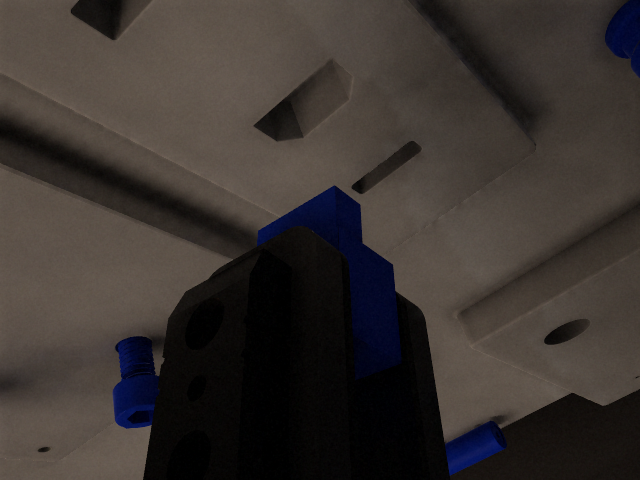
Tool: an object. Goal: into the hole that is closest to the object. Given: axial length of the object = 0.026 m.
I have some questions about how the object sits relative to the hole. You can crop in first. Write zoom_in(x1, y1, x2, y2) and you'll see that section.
zoom_in(90, 20, 440, 370)
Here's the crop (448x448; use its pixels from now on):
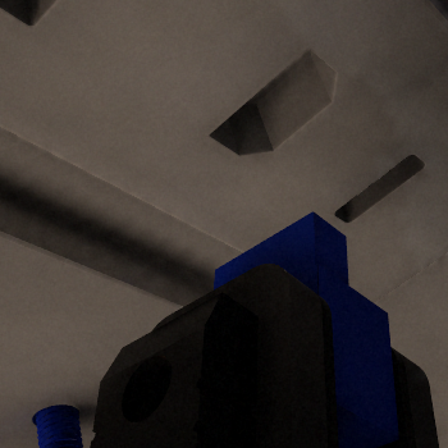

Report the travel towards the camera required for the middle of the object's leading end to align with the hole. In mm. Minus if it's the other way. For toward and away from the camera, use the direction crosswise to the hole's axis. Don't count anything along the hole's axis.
0.5

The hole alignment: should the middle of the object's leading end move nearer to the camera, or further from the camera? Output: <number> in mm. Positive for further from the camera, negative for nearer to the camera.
-0.5

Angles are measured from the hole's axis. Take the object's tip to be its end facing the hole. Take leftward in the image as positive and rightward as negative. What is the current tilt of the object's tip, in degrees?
-14.8°

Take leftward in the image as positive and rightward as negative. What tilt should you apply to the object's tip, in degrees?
14.8°

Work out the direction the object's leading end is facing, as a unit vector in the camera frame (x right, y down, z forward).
[0.00, -0.80, 0.60]

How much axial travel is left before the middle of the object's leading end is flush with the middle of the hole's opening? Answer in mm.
23.8 mm

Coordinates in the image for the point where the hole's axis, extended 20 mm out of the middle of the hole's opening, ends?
(321, 215)

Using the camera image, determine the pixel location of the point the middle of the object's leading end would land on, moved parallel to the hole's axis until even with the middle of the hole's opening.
(240, 129)

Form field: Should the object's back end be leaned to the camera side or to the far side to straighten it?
The back end should be leaned 4.3° to the far side.

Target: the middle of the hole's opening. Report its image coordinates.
(280, 111)

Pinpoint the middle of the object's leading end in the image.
(284, 257)
